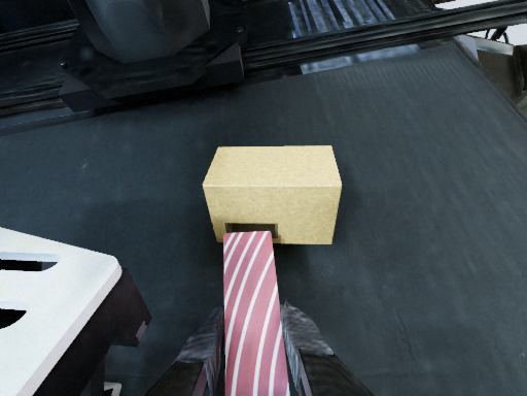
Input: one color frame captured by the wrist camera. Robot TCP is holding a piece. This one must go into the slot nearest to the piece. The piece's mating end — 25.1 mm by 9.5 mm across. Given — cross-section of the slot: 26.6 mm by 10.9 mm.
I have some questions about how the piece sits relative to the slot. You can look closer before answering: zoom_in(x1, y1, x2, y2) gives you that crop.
zoom_in(10, 96, 310, 396)
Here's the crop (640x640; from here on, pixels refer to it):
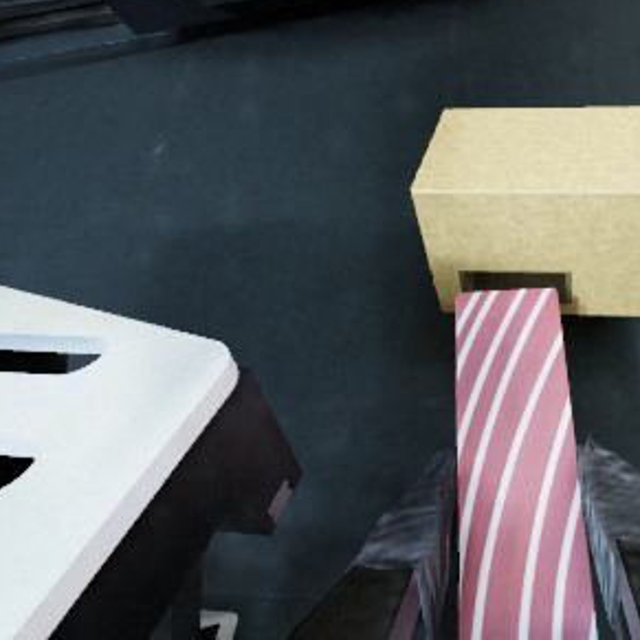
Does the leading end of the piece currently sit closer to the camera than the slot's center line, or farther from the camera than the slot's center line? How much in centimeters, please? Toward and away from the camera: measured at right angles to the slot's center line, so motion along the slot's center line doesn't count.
Closer, 0.20 cm
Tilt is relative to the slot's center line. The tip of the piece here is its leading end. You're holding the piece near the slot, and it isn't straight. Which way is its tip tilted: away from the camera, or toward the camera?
toward
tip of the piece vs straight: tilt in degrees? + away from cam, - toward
-14°
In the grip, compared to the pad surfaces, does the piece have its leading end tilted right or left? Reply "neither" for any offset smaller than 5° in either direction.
neither
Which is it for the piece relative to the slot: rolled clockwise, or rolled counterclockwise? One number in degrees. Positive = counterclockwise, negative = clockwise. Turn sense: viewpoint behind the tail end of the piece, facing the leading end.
-4
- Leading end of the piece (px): (506, 297)
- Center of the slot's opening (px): (515, 287)
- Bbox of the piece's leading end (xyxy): [455, 284, 556, 308]
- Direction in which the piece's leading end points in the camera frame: [-0.09, -0.81, 0.57]
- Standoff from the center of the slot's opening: 0.56 cm
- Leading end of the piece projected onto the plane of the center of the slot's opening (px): (509, 281)
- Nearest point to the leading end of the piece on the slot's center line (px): (513, 303)
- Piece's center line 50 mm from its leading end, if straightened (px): (474, 499)
